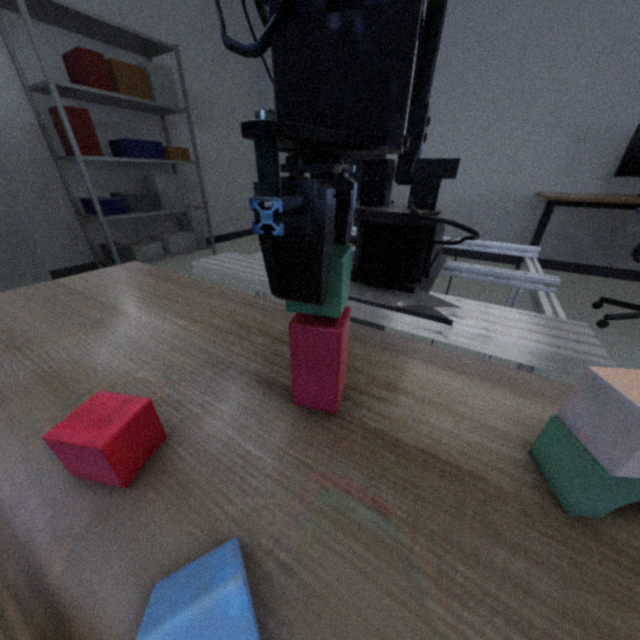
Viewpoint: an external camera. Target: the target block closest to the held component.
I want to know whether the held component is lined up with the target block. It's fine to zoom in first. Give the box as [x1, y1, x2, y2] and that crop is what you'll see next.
[270, 240, 400, 370]
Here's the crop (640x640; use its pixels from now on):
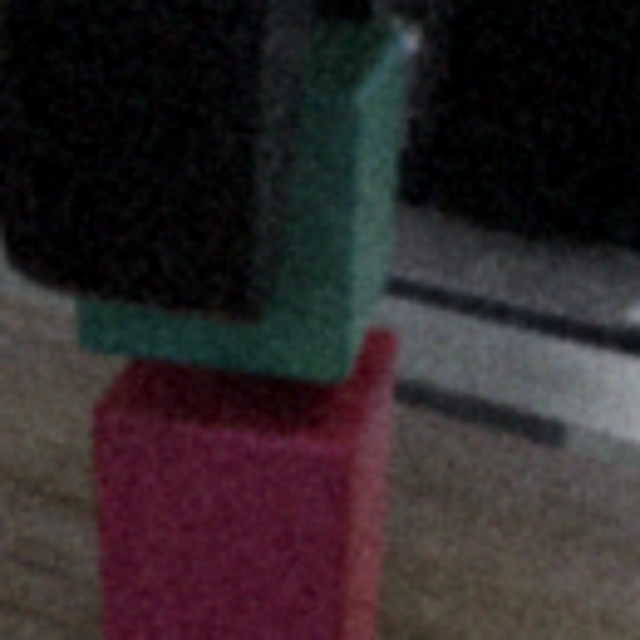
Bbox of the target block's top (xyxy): [86, 297, 400, 447]
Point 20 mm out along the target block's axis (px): x=256, y=198
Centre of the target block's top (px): x=253, y=364
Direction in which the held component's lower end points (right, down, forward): [-0.01, 0.87, 0.50]
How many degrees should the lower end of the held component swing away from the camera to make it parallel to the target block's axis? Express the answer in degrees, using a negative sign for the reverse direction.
-1
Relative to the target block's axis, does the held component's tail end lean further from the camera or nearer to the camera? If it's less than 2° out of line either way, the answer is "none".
none
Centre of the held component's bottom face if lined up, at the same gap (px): x=254, y=320
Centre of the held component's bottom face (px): x=243, y=311
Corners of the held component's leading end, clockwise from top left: x=159, y=248, x=390, y=273, x=346, y=389, x=75, y=354
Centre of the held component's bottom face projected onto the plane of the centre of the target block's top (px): x=242, y=355
